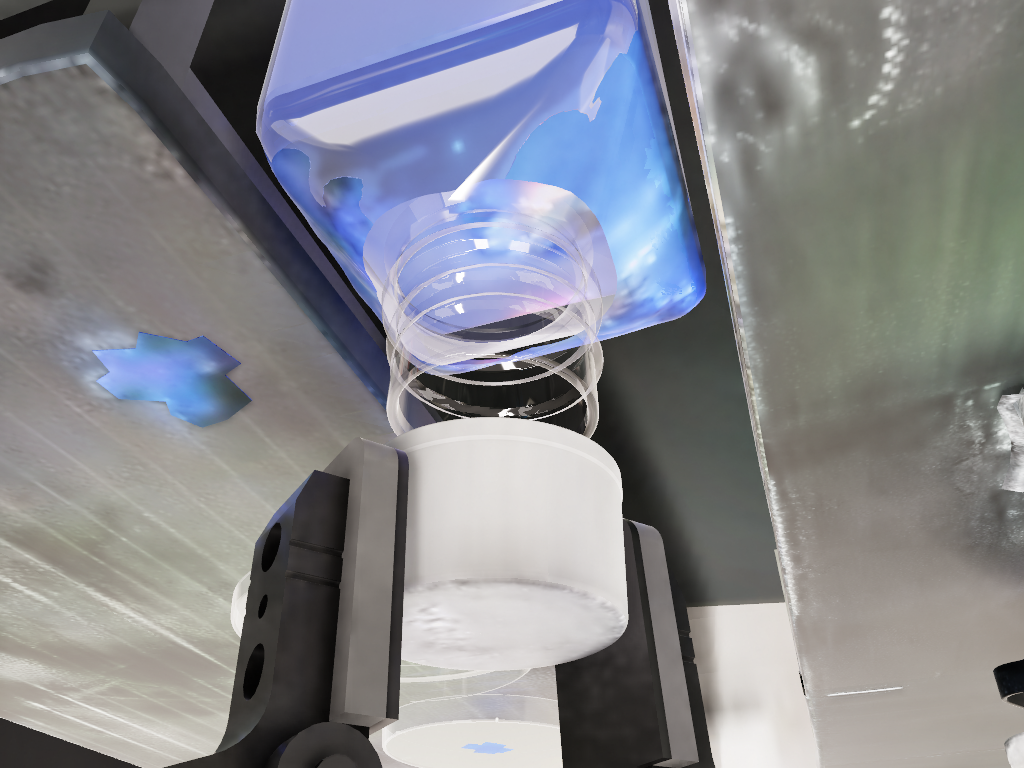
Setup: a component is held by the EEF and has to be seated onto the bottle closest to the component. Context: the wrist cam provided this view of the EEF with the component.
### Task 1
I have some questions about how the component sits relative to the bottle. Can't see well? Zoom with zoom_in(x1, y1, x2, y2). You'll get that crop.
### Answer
zoom_in(220, 190, 700, 670)
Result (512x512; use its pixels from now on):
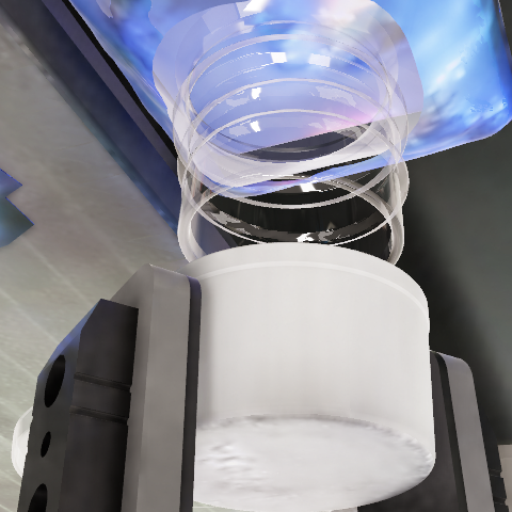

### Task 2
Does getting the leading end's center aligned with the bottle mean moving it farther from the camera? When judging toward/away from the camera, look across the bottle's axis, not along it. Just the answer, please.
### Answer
No

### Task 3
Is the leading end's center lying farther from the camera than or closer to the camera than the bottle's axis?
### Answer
Farther

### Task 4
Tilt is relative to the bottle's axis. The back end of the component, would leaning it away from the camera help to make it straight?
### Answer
No

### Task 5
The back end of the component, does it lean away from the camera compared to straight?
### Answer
Yes
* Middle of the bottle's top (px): (290, 246)
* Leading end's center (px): (289, 315)
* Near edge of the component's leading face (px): (289, 240)
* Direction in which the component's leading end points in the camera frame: [-0.01, -0.82, 0.57]
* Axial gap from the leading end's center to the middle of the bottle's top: 8 mm
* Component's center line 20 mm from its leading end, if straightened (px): (288, 444)
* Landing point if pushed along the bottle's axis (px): (289, 268)
